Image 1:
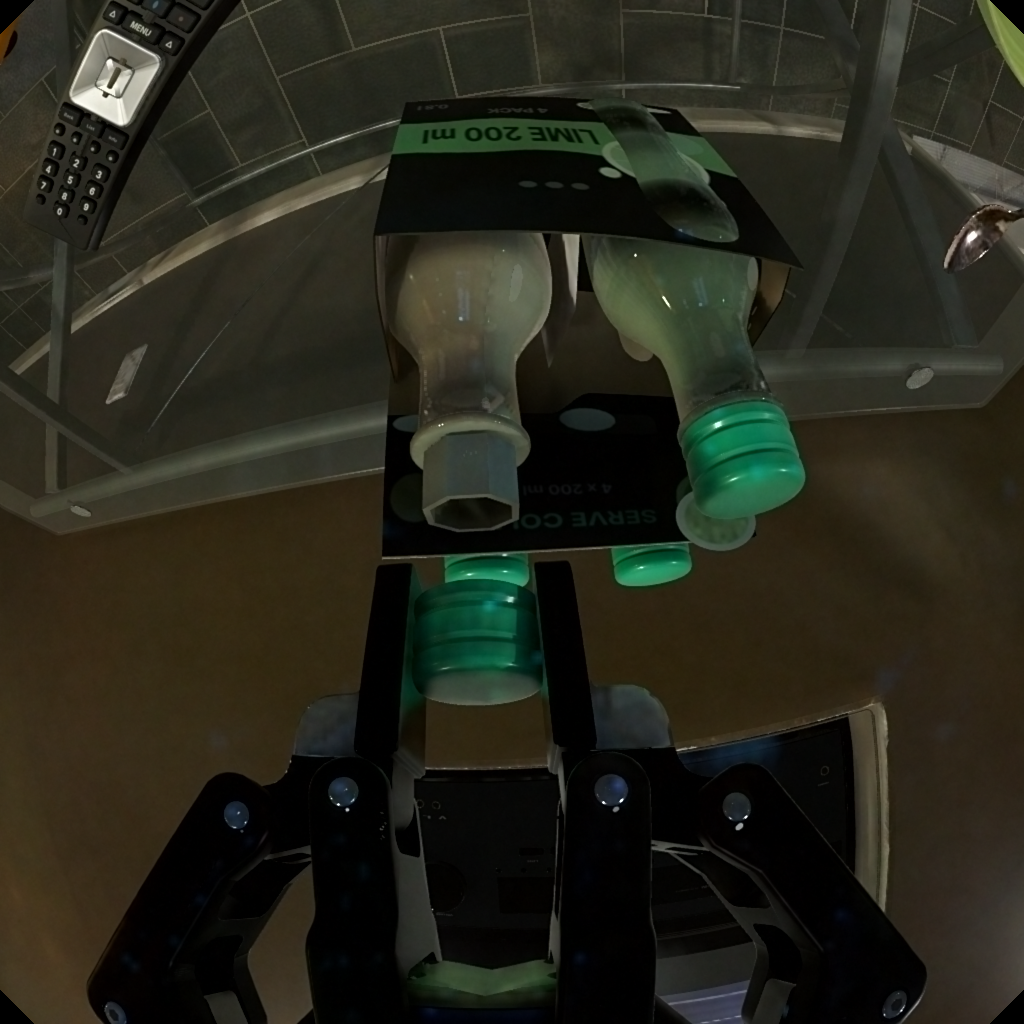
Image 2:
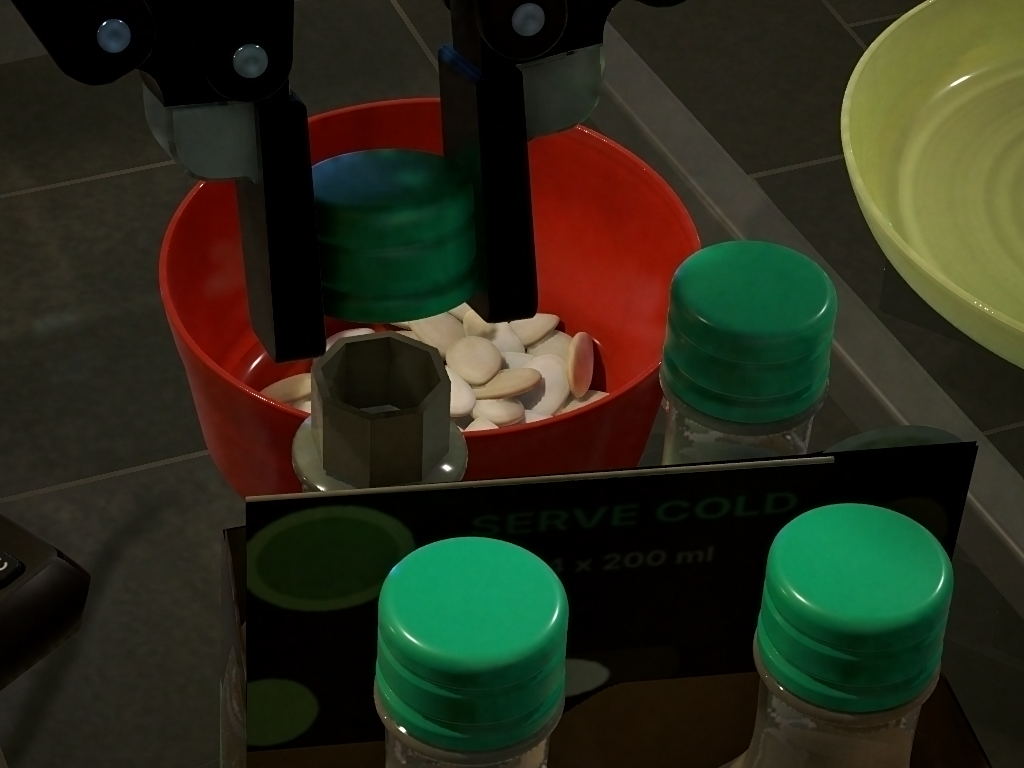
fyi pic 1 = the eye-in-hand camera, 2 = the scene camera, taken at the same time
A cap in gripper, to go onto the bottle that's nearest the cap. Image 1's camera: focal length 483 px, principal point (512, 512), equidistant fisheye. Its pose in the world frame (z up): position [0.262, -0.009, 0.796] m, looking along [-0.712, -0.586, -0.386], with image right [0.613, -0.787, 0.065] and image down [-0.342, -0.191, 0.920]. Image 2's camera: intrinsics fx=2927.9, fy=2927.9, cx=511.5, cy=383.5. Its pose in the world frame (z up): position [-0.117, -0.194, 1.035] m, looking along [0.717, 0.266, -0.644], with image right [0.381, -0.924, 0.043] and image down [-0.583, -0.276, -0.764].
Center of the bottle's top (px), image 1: (472, 514)
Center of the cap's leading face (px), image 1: (477, 609)
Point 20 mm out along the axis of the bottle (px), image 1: (475, 610)
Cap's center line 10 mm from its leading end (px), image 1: (477, 655)
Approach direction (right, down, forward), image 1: [-0.06, -0.92, 0.39]
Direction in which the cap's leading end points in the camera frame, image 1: [-0.04, -0.79, 0.62]
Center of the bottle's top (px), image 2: (380, 374)
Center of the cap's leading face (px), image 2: (389, 288)
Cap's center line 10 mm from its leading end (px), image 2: (384, 223)
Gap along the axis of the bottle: 19.0 mm
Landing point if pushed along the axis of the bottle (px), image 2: (387, 390)
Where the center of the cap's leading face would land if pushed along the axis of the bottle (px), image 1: (473, 521)
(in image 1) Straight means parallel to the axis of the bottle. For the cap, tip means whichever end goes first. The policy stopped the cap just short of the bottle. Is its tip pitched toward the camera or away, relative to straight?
Its tip is pitched away from the camera.
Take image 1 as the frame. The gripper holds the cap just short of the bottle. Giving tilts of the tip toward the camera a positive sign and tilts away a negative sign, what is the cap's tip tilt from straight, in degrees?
-15.3°
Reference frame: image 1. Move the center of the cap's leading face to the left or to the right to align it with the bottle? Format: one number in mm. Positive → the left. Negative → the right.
0.3
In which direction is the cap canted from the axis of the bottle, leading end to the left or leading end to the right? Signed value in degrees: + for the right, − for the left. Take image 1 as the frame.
2.1
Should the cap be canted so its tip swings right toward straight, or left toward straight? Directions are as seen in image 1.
Left
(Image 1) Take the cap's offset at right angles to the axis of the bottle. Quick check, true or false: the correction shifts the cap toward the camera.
True
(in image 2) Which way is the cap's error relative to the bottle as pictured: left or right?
Right
